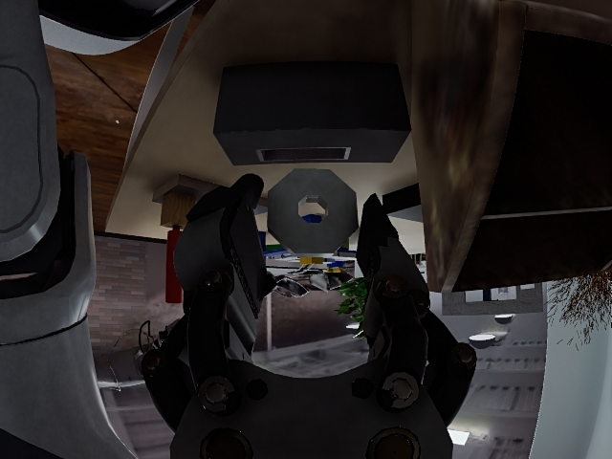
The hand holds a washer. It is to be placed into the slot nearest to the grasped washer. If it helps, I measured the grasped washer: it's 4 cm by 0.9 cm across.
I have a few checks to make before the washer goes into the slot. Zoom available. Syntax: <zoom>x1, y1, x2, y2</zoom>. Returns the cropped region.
<zoom>210, 90, 390, 270</zoom>
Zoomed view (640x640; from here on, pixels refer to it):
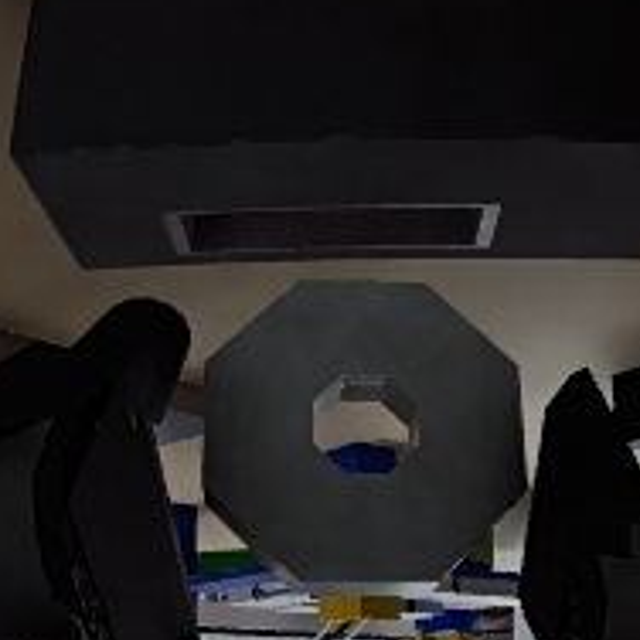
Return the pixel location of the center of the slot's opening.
(331, 228)
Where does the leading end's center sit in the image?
(359, 295)
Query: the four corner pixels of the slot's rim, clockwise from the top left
(177, 214), (483, 207), (474, 245), (191, 251)
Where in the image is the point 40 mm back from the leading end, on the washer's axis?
(365, 589)
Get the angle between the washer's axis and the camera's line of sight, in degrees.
62°
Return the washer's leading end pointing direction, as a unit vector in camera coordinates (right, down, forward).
[-0.01, -0.96, 0.28]
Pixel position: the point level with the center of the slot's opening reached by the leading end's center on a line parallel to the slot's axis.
(357, 196)
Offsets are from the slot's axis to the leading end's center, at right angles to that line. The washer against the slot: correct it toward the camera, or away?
away
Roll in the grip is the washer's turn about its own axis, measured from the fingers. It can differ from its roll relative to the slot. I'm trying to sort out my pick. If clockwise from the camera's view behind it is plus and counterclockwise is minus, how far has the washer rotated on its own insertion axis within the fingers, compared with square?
6°
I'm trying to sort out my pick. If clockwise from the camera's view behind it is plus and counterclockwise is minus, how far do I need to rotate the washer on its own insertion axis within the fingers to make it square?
-6°
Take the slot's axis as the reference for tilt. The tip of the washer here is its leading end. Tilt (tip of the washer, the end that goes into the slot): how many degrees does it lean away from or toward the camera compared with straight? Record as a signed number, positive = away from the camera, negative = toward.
5°
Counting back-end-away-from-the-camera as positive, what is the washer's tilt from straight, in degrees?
-5 degrees
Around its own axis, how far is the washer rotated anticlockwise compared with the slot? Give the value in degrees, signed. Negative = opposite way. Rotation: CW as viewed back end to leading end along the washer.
-5
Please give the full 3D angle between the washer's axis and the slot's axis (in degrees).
5°
